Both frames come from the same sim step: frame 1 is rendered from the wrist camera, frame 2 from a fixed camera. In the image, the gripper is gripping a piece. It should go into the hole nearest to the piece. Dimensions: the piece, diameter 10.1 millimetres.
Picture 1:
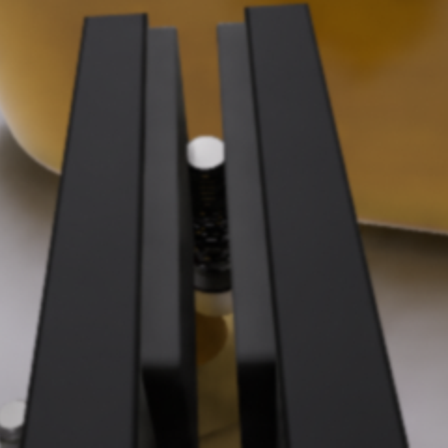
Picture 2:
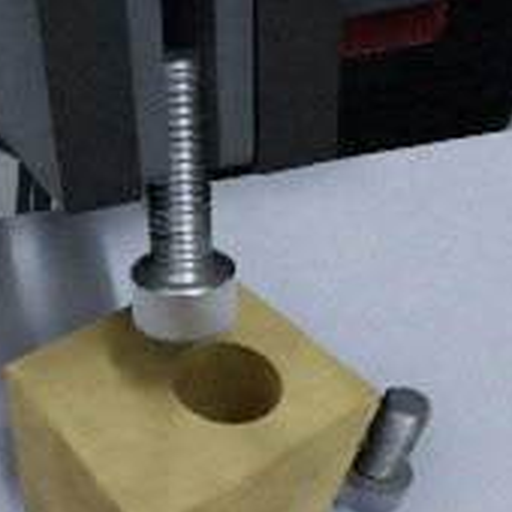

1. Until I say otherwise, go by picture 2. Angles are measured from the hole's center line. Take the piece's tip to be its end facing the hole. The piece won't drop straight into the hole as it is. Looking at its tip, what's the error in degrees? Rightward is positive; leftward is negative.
+8°
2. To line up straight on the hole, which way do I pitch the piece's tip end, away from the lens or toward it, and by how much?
Away from the lens, 12°
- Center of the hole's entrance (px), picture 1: (184, 333)
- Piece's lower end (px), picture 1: (216, 283)
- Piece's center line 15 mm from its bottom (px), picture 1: (210, 212)
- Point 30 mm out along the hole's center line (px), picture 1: (161, 151)
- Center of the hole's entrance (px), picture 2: (225, 380)
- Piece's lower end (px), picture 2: (183, 318)
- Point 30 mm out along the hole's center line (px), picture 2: (271, 144)
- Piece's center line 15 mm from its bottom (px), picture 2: (178, 180)
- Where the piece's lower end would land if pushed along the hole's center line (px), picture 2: (176, 379)
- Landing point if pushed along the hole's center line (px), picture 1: (221, 339)
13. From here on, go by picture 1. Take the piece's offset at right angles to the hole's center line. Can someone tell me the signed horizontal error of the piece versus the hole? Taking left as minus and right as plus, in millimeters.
+5 mm
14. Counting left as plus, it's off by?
-5 mm
